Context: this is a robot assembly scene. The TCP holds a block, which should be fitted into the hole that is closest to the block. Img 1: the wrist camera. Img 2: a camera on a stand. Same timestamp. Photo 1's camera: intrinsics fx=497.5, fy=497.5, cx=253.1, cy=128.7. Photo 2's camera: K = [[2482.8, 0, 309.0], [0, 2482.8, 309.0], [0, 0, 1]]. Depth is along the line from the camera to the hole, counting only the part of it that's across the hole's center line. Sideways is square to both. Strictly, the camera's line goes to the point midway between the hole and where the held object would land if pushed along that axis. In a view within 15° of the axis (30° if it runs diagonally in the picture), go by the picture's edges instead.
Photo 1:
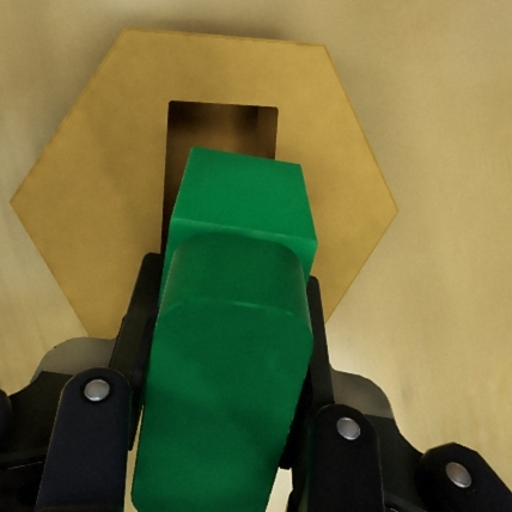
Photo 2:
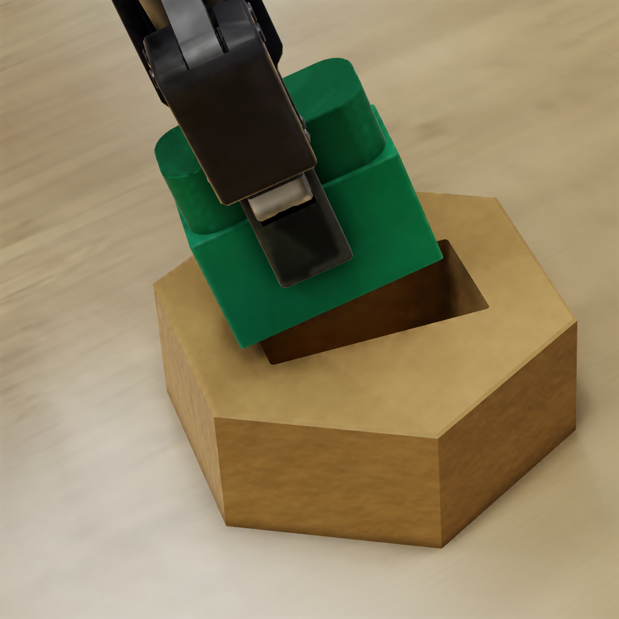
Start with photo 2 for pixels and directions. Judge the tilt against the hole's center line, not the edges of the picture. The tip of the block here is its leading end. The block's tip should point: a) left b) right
a
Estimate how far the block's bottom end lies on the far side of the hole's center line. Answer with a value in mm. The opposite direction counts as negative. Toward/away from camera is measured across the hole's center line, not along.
-5
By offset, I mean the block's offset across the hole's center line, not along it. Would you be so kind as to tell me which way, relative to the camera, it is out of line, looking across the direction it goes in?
Toward the camera
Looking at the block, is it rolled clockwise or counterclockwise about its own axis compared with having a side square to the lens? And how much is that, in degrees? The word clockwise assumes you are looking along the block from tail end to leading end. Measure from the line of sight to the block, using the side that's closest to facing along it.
1° clockwise
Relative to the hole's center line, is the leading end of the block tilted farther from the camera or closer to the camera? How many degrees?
4° closer
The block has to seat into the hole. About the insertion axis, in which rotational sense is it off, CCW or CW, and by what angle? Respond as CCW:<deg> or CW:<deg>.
CW:5
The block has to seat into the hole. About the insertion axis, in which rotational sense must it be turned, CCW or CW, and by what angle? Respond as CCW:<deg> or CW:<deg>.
CCW:5
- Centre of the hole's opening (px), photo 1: (218, 207)
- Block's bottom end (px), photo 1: (228, 249)
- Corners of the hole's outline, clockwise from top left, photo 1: (168, 100), (278, 107), (264, 306), (157, 307)
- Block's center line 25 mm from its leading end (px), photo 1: (224, 308)
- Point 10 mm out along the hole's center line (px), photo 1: (221, 215)
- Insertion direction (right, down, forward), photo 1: [-0.18, -0.10, 0.98]
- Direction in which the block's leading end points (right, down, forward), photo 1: [0.00, -0.36, 0.93]
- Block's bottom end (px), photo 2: (331, 276)
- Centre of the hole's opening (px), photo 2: (361, 300)
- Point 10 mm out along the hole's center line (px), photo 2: (359, 273)
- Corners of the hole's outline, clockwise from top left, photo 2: (234, 292), (447, 238), (490, 308), (271, 365)
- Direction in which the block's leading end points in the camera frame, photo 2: [0.36, 0.75, 0.56]
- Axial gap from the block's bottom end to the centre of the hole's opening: 14 mm
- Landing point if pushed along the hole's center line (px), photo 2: (333, 312)
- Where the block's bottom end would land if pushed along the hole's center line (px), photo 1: (223, 235)
